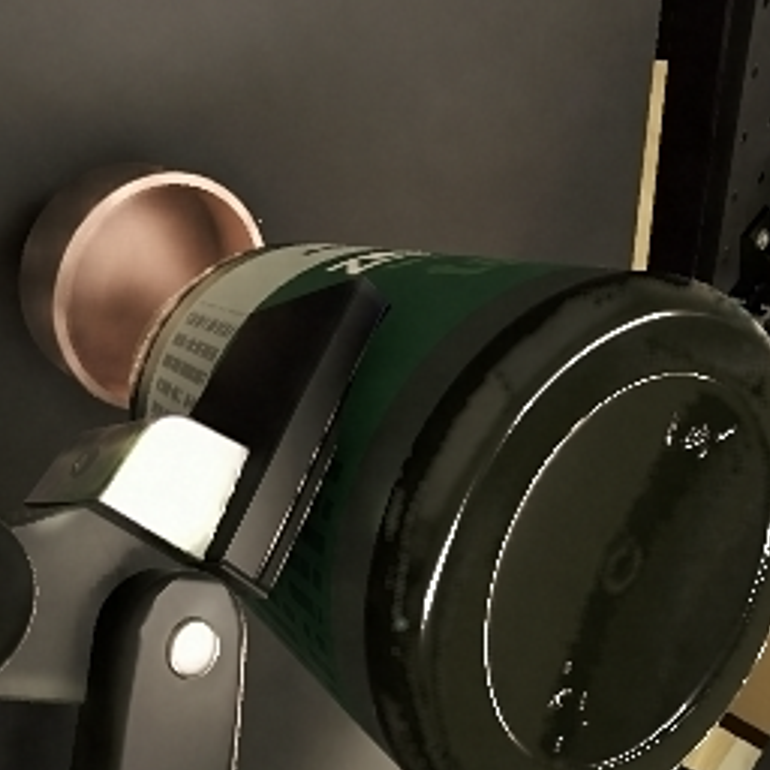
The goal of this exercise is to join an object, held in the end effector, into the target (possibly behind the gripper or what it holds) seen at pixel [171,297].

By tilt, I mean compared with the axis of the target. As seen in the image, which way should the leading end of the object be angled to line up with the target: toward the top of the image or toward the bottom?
top
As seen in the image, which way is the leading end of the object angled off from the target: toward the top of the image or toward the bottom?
bottom
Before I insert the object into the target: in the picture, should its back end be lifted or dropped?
Dropped
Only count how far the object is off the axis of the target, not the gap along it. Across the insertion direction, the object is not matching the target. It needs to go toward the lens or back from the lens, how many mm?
Toward the lens, 18.7 mm.
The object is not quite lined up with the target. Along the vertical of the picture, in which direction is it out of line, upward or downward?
Downward
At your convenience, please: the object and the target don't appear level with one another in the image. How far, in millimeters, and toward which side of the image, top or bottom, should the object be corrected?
Toward the top, 10.1 mm
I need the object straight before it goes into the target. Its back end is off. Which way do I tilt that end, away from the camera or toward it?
Away from the camera.
